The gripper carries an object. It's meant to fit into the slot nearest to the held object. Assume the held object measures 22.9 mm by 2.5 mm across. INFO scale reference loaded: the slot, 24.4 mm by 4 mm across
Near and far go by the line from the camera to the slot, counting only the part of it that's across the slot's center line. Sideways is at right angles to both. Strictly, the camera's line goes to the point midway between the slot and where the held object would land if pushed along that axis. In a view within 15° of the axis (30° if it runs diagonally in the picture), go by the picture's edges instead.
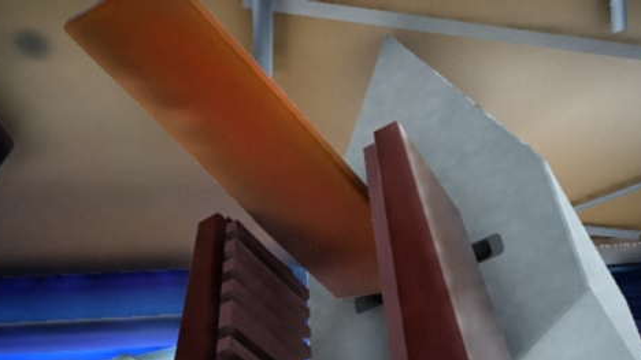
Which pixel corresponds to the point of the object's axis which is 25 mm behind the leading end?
[308, 201]
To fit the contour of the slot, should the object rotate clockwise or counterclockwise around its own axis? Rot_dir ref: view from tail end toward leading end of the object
counterclockwise
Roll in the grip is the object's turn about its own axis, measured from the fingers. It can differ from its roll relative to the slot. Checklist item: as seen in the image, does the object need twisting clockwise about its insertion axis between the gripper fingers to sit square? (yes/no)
No
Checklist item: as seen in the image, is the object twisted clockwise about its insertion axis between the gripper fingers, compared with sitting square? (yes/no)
Yes
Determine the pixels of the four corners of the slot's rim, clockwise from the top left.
[364, 291], [488, 238], [492, 255], [365, 309]
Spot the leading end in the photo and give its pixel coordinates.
[392, 287]
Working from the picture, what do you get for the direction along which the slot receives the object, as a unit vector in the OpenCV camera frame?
[0.53, 0.55, 0.65]
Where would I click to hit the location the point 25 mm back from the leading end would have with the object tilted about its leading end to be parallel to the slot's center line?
[309, 202]
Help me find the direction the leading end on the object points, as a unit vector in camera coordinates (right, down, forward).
[0.54, 0.55, 0.64]
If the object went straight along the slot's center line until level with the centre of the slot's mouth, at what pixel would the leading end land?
[395, 291]
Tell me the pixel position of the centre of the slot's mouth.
[425, 274]
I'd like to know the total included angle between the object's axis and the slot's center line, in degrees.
0.8
